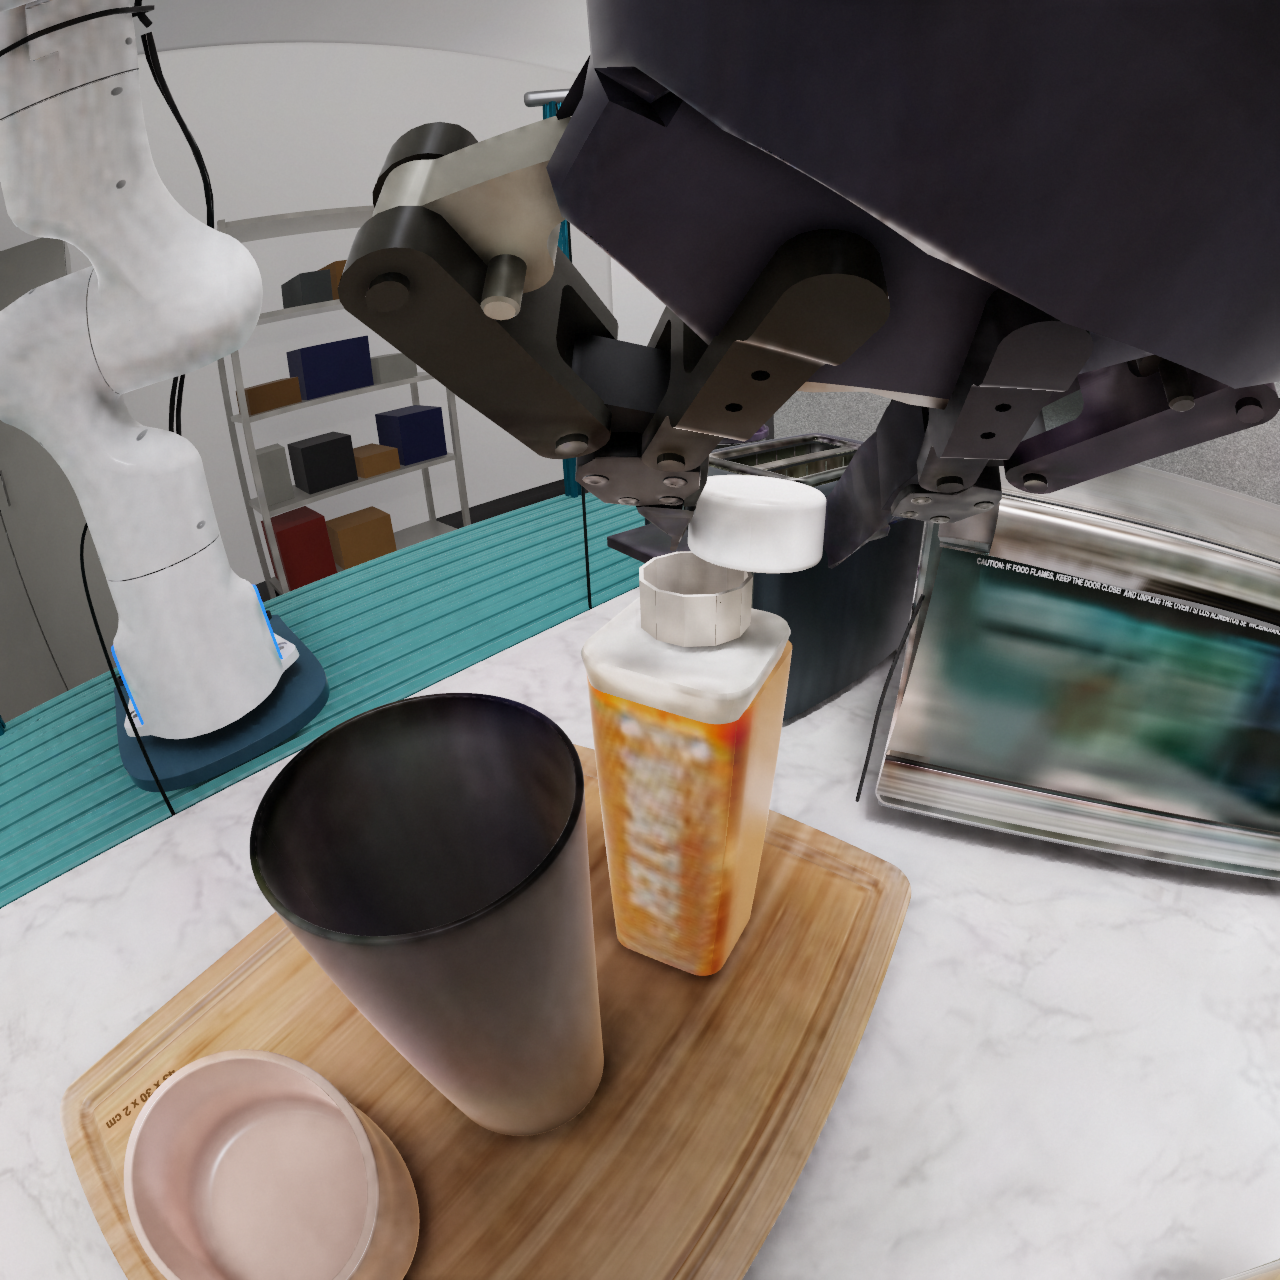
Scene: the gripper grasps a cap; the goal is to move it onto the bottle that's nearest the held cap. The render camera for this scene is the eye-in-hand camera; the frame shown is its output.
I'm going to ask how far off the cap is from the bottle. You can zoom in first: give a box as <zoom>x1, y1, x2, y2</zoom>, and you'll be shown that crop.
<zoom>600, 390, 980, 770</zoom>
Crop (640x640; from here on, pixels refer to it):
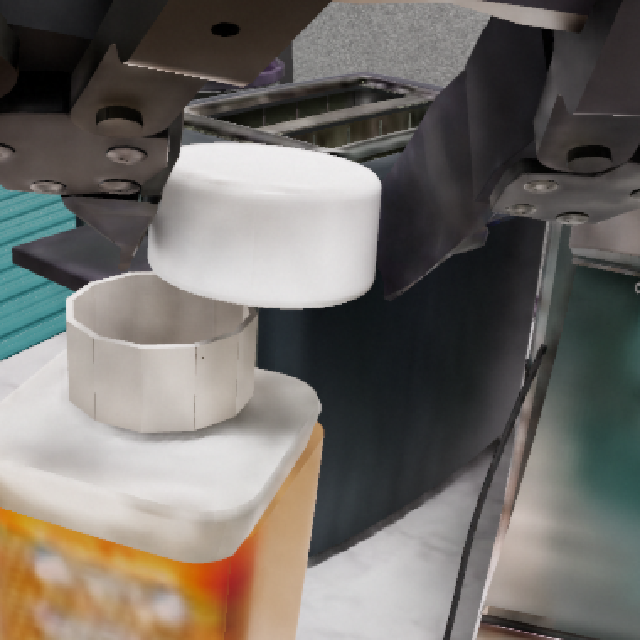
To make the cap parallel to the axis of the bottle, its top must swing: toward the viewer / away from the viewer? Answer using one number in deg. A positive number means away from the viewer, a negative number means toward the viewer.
-4
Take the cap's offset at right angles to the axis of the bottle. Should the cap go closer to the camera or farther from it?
Farther
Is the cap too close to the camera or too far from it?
Too close
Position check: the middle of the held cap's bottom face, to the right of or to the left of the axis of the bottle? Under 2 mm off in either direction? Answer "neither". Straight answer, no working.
Right
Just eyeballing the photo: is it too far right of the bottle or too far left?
It's too far right.
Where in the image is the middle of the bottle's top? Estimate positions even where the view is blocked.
(160, 306)
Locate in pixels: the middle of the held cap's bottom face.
(260, 272)
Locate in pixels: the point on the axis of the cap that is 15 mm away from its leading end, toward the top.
(267, 193)
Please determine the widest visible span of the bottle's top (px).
192
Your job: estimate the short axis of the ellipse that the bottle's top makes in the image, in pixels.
77
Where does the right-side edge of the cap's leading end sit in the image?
(373, 282)
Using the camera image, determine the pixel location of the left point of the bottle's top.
(63, 304)
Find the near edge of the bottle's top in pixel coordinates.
(154, 349)
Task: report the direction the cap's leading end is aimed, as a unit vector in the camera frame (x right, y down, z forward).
[-0.03, 0.90, 0.44]
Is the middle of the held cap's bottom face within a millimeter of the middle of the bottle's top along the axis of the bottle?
No
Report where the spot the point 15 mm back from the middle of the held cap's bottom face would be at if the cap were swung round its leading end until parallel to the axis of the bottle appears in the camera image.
(263, 195)
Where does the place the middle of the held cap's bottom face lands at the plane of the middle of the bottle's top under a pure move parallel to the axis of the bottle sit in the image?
(258, 312)
